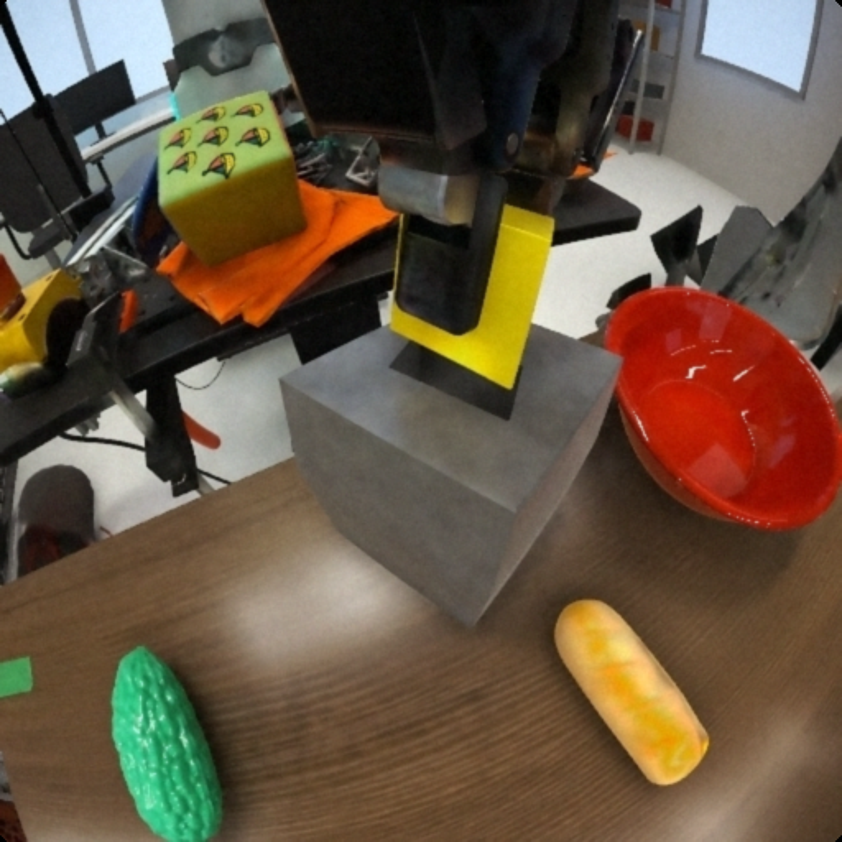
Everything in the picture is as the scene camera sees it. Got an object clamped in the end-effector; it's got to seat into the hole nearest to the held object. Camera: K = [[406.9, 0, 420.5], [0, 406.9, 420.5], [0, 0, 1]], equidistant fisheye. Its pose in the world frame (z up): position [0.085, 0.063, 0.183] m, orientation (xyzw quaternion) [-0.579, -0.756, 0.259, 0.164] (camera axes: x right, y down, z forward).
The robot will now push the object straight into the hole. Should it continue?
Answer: Not yet. Swing the object's rear end 5° left and 3° farther from the camera, pivoting on its leading end. Then slide it straight in.

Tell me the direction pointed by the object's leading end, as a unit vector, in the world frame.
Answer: [0.26, -0.09, -0.96]

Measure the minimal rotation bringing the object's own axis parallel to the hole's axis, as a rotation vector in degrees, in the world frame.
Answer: [5, -2, 2]

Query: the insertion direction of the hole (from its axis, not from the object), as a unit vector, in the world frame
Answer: [0.29, 0.00, -0.96]

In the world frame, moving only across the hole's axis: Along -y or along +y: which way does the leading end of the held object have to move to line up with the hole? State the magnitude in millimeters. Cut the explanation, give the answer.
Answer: 0 mm

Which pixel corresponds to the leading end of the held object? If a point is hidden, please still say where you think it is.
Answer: (459, 334)

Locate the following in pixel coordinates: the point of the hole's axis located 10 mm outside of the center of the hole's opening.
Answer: (460, 336)

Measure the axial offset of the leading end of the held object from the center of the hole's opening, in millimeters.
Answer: 10

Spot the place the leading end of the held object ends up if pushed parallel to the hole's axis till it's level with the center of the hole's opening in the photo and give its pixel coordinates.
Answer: (456, 365)
